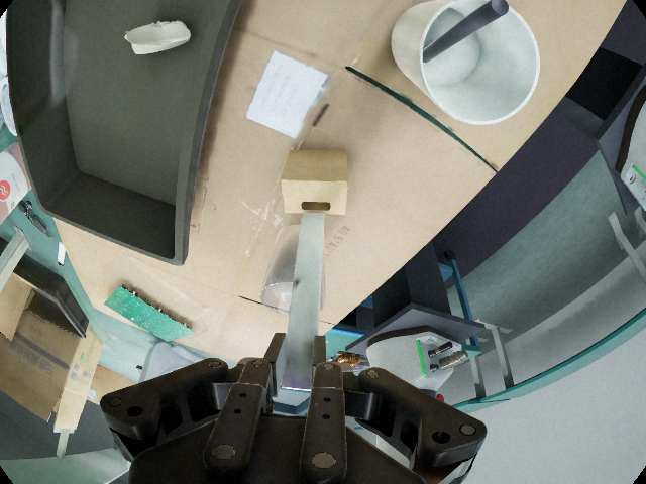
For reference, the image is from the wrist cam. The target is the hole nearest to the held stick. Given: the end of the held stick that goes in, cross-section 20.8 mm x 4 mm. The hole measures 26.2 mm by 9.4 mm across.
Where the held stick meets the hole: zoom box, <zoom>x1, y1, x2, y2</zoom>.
<zoom>260, 140, 370, 250</zoom>
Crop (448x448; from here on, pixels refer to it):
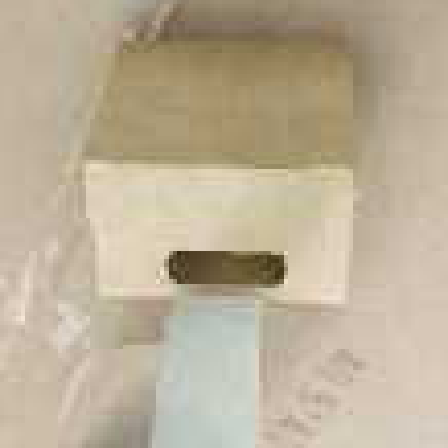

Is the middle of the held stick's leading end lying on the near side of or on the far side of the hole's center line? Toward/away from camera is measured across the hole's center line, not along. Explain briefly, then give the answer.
Leading end at [215, 301], hole at [225, 268]
Gap along the axis ≈ 1.5 mm
Pushed straight in, it lands at [215, 297]
Its miss has a component of 29.8 px to the far side
Scale that way ≈ 3.53 px/mm
Offset = 29.8 / 3.53 = 8.4 mm
=> far side

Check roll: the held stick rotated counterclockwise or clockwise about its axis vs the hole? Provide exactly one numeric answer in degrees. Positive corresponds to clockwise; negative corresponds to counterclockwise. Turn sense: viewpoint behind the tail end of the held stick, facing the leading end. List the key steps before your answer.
Across its leading end, its midline runs from [169, 303] to [260, 299]
Matched to the hole, that would run from [169, 300] to [261, 303]
So it's rolled about 6° counterclockwise
=> -6

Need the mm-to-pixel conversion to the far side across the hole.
3.6

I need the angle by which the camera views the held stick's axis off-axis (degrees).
42°

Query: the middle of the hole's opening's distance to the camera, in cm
23.9 cm

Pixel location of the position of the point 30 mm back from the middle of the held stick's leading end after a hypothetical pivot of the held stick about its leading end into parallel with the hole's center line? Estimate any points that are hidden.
[204, 398]
